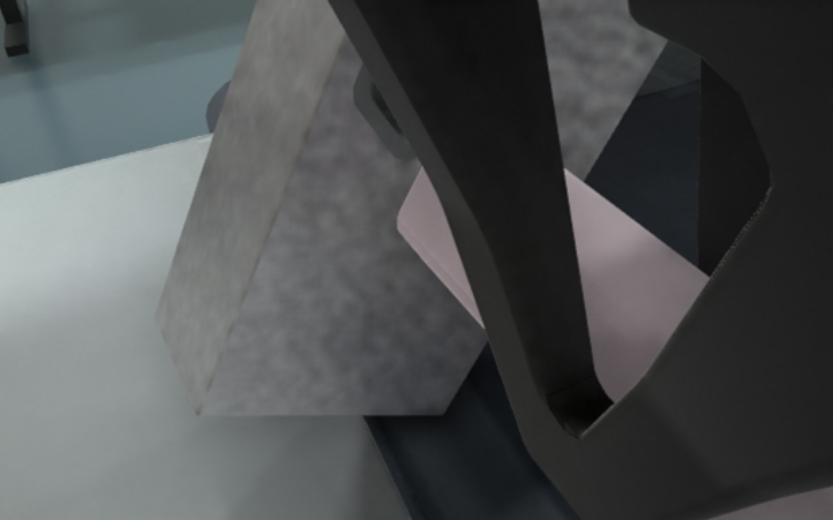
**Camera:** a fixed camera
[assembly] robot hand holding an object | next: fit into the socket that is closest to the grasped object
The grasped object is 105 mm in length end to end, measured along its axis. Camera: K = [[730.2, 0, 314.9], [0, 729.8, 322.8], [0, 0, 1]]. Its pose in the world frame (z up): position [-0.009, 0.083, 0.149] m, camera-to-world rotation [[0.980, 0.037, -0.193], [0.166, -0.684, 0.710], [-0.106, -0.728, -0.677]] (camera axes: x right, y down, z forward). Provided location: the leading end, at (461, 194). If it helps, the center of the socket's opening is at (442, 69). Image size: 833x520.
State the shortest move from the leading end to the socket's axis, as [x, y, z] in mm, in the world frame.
[8.2, 5.5, 8.0]

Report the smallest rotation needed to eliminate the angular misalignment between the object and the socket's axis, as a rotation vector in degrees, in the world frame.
[-2, -1, 1]

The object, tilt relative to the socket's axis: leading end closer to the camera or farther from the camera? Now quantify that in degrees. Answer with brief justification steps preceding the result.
If it were straight, the object would be seen about 46° from end-on
It's seen about 47° from end-on
Its tail end leans 47 - 46 = 1° farther from the camera, so its leading end points closer to the camera
So: closer, 1°

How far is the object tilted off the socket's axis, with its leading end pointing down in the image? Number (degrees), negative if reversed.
-2

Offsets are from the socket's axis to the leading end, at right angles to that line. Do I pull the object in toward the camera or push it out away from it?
Push it out away from the camera, 1.2 mm.

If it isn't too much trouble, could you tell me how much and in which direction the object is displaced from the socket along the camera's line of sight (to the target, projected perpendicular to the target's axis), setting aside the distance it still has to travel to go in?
1.2 mm toward the camera
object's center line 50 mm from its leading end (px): (736, 450)
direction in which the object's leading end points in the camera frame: [-0.40, -0.62, 0.68]
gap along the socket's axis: 21.6 mm
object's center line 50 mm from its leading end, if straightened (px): (746, 438)
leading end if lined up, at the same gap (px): (524, 123)
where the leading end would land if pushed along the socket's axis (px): (389, 132)
